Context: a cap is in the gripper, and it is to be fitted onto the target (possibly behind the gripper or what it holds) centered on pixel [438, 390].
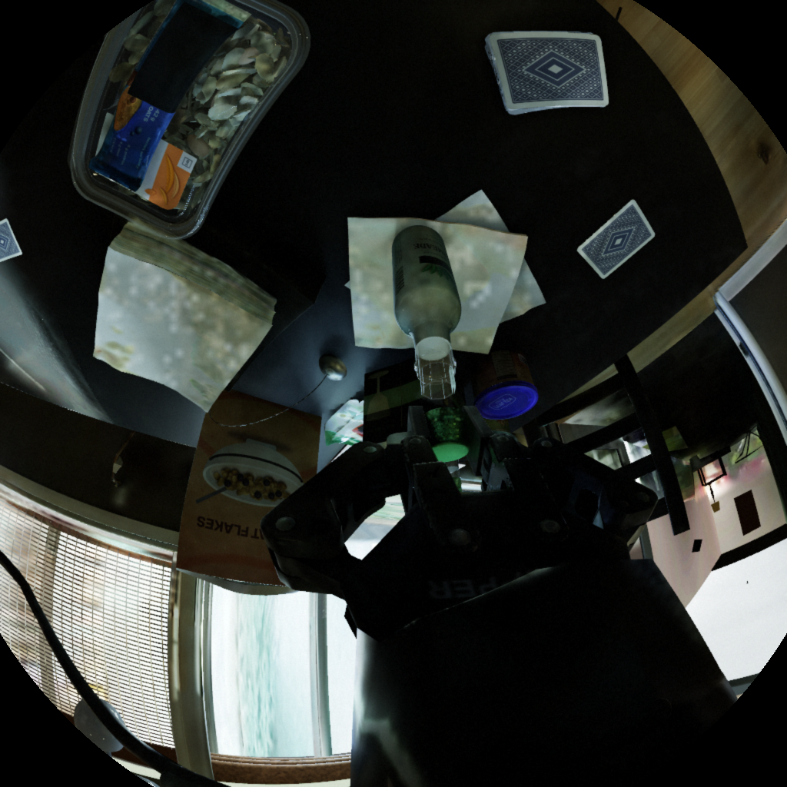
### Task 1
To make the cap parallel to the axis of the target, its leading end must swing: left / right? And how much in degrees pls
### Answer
2 degrees right
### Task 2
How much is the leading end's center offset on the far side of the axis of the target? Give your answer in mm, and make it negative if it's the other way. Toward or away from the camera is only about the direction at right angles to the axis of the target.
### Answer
-3.0
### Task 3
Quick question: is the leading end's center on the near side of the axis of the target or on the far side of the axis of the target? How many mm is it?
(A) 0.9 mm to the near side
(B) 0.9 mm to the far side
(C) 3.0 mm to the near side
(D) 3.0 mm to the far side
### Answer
C
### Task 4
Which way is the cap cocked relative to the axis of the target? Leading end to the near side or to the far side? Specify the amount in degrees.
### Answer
2 degrees to the far side
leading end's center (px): (442, 419)
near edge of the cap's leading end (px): (440, 407)
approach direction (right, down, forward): [-0.02, -0.83, 0.55]
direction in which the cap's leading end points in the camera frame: [-0.04, -0.81, 0.58]
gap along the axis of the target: 20.8 mm
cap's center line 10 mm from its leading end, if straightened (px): (444, 436)
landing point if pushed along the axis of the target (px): (438, 387)
